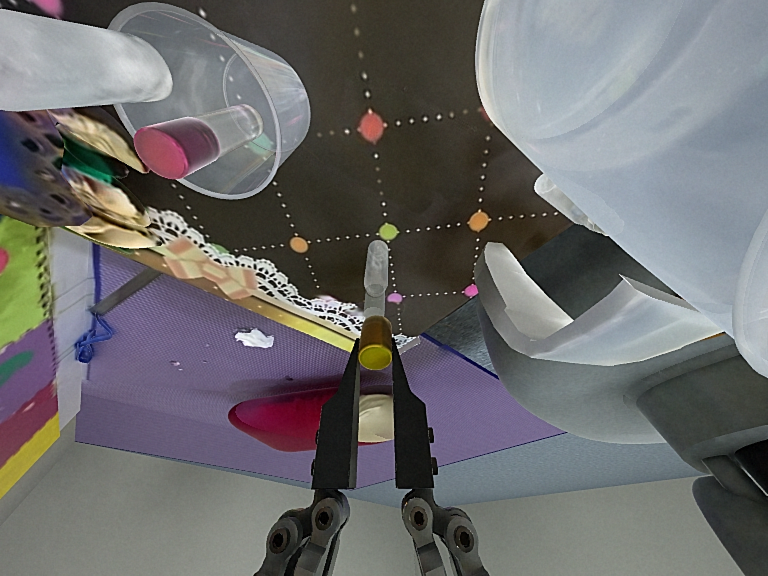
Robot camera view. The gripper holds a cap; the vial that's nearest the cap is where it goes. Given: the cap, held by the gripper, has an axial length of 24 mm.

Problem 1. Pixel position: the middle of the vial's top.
(373, 314)
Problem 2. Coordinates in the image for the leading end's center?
(376, 327)
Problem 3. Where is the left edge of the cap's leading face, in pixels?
(361, 326)
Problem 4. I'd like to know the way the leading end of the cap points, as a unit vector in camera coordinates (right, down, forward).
[0.00, -0.49, 0.87]
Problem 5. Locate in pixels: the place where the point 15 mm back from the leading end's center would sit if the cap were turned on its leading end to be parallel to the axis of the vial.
(375, 350)
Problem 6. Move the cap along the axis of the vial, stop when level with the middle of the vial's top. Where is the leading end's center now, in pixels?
(377, 314)
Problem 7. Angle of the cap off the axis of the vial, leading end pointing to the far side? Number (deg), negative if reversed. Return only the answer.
12
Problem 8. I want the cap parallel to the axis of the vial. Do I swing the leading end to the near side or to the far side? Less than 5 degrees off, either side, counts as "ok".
near side
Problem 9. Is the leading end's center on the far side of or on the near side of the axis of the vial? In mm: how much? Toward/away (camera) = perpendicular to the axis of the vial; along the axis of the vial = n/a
0.4 mm to the near side
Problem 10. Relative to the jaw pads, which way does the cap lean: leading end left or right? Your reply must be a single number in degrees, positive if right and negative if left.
0
